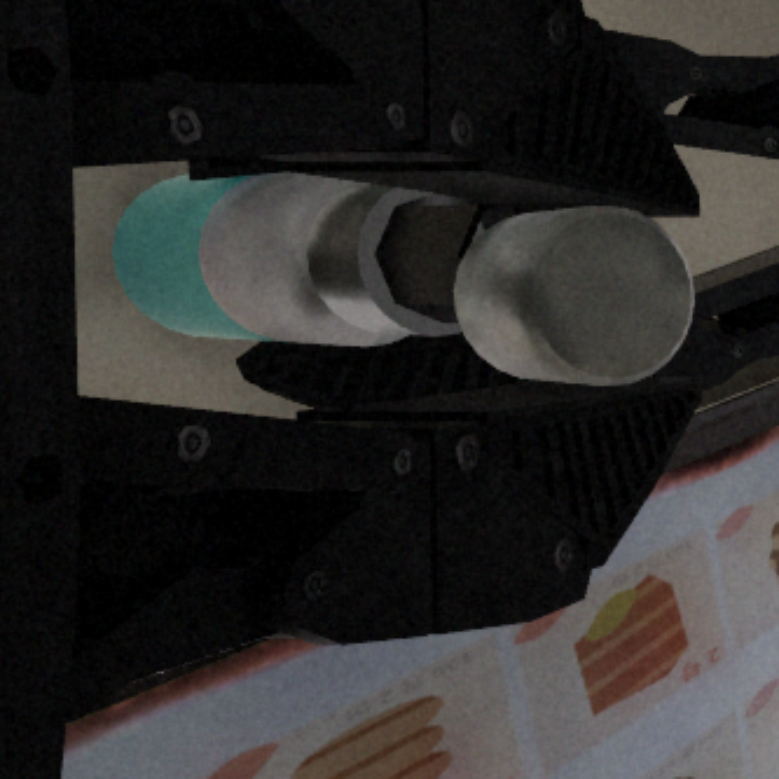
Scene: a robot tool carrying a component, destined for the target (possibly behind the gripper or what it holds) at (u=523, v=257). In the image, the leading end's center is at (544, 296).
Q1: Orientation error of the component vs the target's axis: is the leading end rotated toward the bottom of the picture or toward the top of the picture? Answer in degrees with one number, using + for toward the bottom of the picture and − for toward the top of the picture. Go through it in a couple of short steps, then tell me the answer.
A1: Leading end at (544, 296)
20 mm back along its center line: (599, 296)
If it were straight, that would be at (624, 299)
The difference has a component of 2.7 px toward the top of the picture
At about 5.83 px/mm, that's 2.7 / 5.83 = 0.5 mm
Its rear end leans asin(0.5 / 20) = 1° that way, so its leading end points toward the bottom of the picture
Answer: +1
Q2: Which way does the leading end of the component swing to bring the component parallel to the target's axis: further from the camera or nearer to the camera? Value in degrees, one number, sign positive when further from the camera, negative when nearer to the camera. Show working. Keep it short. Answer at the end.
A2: If it were straight, the component would be seen about 38° from end-on
It's seen about 25° from end-on
Its rear end leans 38 - 25 = 13° nearer to the camera, so its leading end points further from the camera
Answer: -13
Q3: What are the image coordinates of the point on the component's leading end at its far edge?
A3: (624, 296)
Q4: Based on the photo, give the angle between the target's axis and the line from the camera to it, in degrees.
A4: 37
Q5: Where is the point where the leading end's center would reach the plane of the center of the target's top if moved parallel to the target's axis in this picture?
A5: (524, 296)
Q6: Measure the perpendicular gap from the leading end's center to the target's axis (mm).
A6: 7.1
